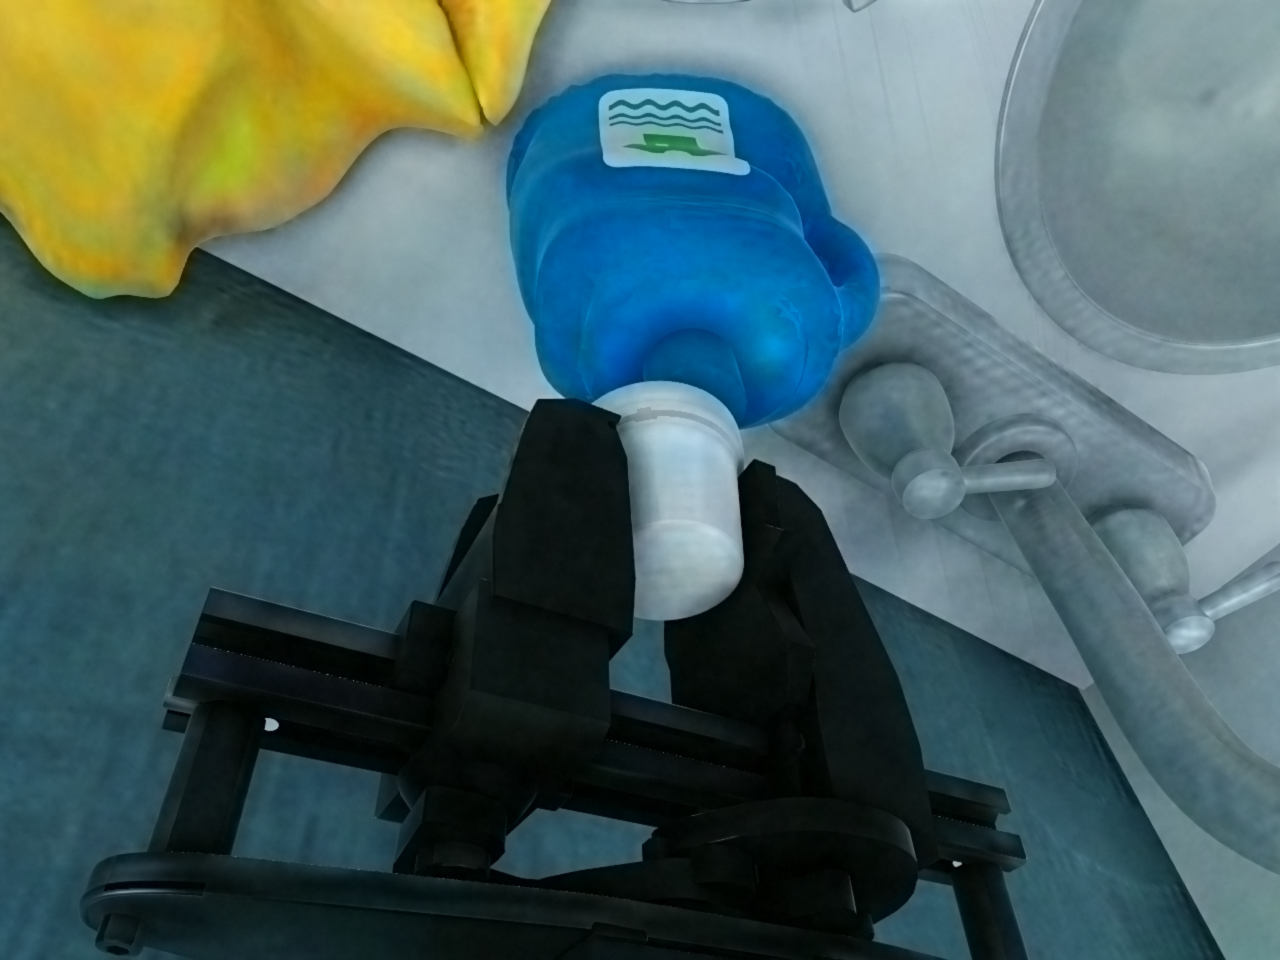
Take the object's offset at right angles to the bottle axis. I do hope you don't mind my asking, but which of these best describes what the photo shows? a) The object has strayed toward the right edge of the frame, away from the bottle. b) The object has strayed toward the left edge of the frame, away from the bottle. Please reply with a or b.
b
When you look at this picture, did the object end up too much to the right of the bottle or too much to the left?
left
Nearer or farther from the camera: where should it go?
farther
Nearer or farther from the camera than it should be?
nearer
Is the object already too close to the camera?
Yes
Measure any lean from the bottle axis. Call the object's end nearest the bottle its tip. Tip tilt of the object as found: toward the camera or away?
As found, the tip is tilted 7° toward the camera.
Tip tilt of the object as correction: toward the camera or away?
As correction, the tip should be tilted 7° away from the camera.
